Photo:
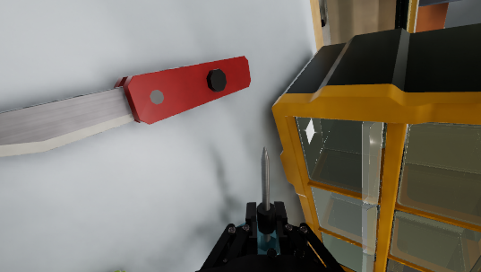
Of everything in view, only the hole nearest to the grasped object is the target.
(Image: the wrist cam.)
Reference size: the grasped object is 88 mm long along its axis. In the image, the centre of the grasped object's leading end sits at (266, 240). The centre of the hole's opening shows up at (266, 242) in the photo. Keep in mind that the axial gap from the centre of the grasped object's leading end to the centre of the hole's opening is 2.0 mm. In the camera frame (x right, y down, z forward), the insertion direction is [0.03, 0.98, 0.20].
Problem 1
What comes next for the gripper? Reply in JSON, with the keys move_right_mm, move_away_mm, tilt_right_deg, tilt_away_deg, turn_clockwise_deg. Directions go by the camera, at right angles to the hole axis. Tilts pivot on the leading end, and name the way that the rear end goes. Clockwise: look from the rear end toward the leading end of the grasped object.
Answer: {"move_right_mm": -0.2, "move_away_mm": 0.1, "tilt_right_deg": 1, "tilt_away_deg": 10, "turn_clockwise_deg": 0}
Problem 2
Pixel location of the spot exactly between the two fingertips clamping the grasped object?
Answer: (265, 206)
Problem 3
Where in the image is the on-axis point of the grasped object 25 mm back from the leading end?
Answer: (266, 217)
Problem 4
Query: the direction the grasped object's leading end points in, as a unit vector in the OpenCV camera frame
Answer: [0.05, 0.93, 0.36]
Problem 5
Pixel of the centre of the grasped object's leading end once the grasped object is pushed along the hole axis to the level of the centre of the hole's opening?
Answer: (266, 242)
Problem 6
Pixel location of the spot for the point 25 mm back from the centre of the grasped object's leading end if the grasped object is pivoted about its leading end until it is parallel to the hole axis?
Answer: (266, 214)
